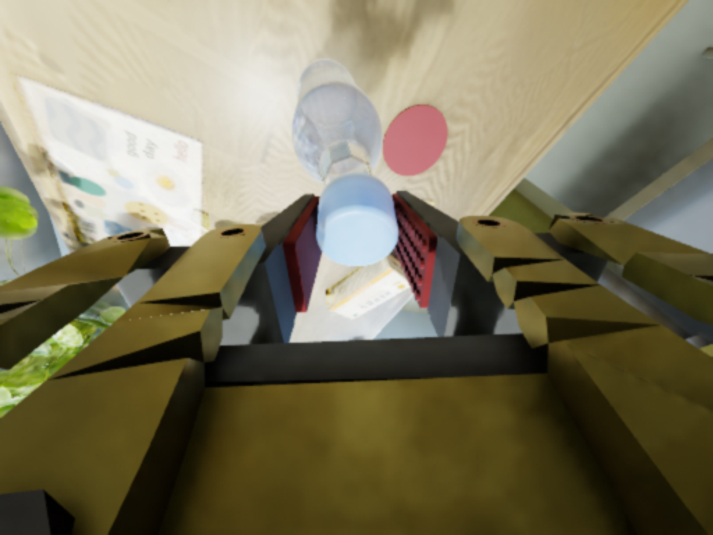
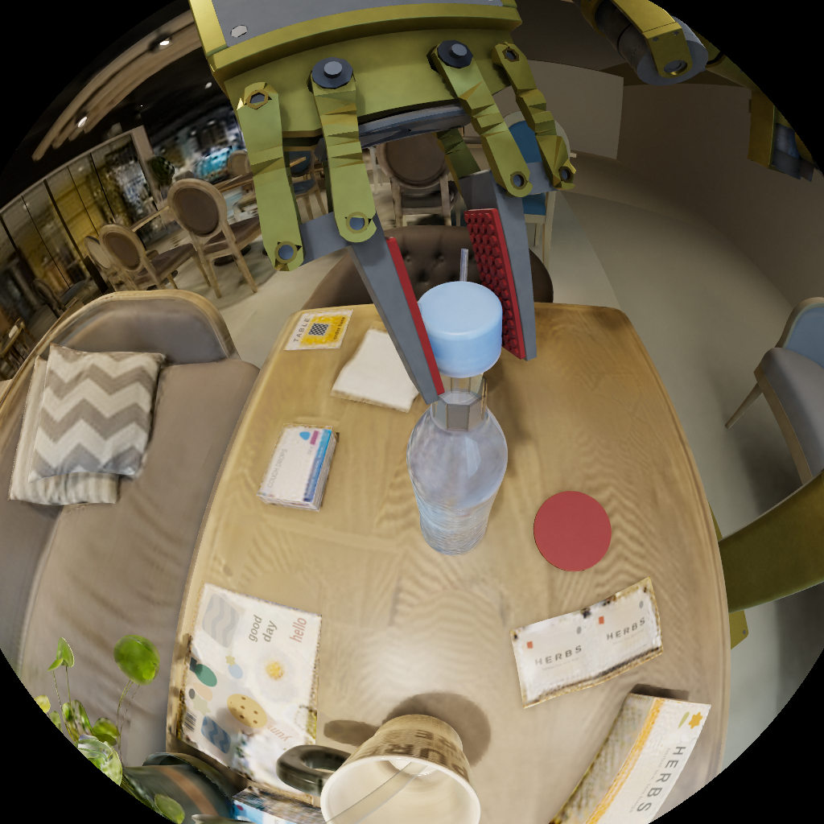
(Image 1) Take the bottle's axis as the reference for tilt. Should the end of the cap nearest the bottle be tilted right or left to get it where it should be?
left
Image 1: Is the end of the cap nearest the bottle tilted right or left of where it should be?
right
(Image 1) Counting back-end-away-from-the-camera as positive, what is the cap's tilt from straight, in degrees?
3 degrees
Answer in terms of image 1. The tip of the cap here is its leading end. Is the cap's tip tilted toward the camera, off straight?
Yes.
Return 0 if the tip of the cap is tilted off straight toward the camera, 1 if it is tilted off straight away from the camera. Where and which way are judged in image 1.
0
